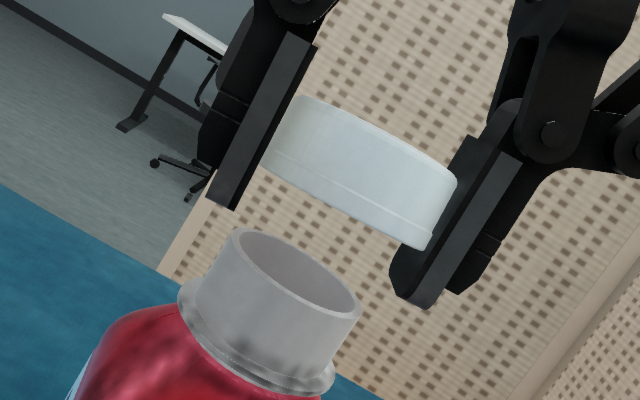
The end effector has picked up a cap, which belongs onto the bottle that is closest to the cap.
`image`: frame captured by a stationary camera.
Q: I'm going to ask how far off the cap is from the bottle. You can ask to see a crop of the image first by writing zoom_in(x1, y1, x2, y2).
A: zoom_in(130, 70, 460, 400)
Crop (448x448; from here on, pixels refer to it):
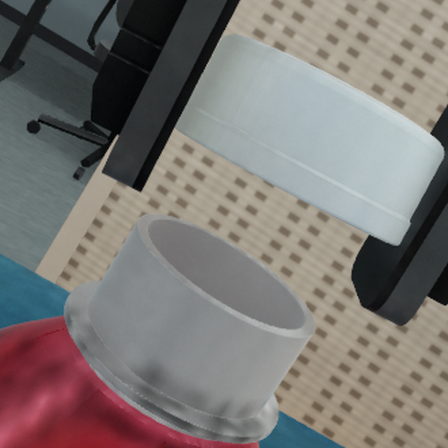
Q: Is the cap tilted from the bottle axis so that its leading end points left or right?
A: Right
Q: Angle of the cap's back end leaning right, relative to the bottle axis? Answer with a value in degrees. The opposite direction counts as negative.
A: -4.9
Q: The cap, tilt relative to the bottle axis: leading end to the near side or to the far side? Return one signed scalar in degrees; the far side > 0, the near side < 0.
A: -7.6
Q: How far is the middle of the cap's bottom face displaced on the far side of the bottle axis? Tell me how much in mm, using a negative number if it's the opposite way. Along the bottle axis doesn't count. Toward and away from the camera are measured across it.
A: -0.4
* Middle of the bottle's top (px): (228, 271)
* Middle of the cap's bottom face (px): (285, 185)
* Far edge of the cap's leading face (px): (288, 182)
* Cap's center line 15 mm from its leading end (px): (329, 102)
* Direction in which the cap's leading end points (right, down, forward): [-0.47, 0.88, 0.04]
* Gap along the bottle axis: 17.0 mm
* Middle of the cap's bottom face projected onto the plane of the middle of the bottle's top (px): (228, 272)
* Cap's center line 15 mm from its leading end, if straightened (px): (336, 106)
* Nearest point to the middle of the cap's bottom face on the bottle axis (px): (284, 184)
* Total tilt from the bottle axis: 9.0 degrees
